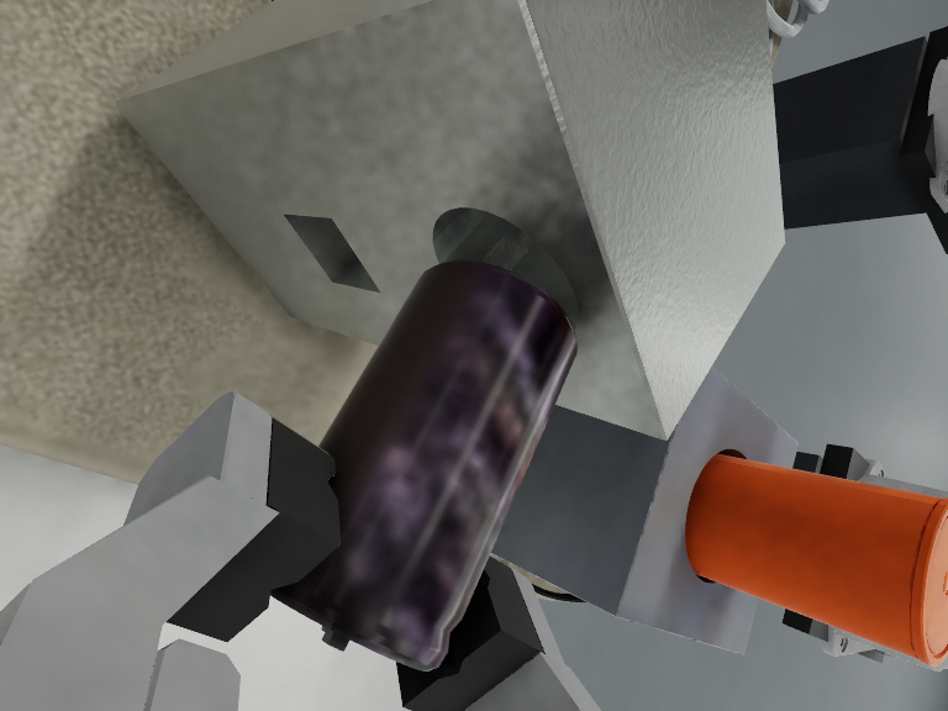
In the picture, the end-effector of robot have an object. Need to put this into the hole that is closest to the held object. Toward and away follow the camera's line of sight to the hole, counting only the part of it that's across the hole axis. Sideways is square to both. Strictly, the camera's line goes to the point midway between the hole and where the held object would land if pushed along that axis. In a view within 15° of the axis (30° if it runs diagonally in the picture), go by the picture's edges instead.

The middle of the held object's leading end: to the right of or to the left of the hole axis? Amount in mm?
right, 3.1 mm
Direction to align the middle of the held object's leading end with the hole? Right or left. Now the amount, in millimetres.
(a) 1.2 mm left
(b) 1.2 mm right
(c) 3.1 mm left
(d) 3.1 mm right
c
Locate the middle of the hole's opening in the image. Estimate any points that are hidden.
(501, 280)
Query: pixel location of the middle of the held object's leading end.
(500, 312)
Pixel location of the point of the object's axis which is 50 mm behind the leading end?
(339, 624)
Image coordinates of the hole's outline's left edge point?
(434, 223)
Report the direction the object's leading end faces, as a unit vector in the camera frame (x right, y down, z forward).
[0.42, -0.82, 0.39]
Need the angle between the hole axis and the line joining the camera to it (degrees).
59 degrees
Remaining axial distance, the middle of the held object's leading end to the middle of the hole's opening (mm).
5.1 mm
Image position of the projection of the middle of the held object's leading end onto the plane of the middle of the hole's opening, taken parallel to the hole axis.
(517, 291)
